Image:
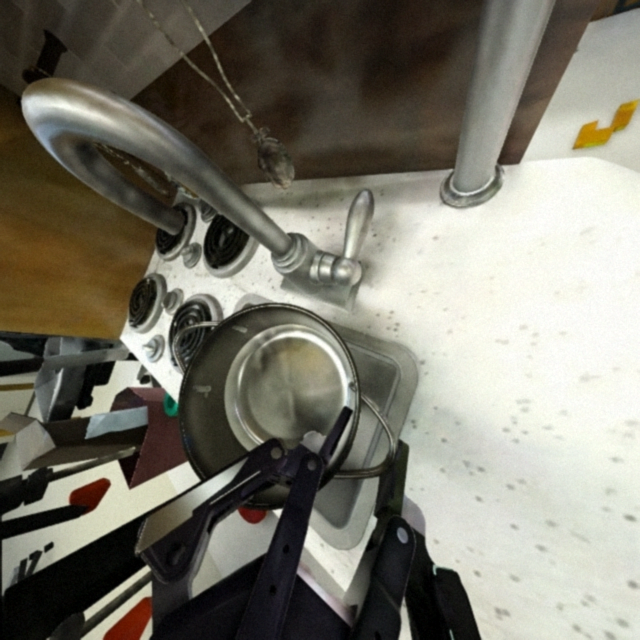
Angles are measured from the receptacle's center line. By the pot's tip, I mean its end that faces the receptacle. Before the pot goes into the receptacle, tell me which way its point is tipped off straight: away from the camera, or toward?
Away
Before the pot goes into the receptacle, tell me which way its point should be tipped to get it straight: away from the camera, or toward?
Toward
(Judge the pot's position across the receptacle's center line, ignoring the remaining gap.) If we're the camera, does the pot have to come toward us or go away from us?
away from us
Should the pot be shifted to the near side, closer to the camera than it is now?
No
